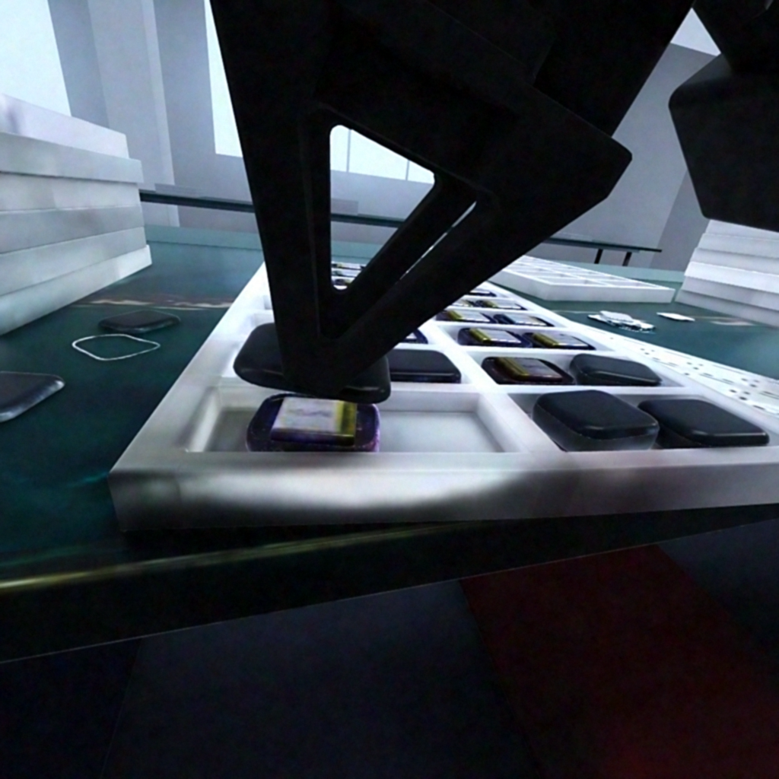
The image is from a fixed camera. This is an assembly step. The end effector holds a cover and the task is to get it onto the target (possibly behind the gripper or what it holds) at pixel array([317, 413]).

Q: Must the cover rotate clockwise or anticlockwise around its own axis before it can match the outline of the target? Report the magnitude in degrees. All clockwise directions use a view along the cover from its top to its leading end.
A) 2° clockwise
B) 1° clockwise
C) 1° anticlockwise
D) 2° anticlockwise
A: A
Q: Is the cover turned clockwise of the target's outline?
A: No.
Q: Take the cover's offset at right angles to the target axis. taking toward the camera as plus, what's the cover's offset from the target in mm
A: +13.1 mm
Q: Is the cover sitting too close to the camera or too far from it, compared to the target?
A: Too close
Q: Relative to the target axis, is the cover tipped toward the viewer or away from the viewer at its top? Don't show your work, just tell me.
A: toward
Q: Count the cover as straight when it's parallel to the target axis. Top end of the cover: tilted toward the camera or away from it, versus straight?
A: Toward
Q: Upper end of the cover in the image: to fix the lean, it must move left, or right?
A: left
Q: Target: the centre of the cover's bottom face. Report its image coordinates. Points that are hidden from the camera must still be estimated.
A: [318, 362]
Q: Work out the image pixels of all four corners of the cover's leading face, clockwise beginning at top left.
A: [257, 323], [386, 350], [393, 410], [222, 380]
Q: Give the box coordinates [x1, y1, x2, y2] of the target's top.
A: [268, 395, 357, 435]
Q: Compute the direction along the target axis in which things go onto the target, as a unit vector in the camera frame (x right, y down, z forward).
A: [-0.11, 0.90, 0.43]
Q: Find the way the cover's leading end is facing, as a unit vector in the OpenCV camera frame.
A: [-0.25, 0.83, 0.50]
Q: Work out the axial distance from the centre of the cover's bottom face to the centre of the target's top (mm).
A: 26.1
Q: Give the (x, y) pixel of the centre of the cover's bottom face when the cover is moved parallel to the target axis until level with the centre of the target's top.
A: [316, 432]
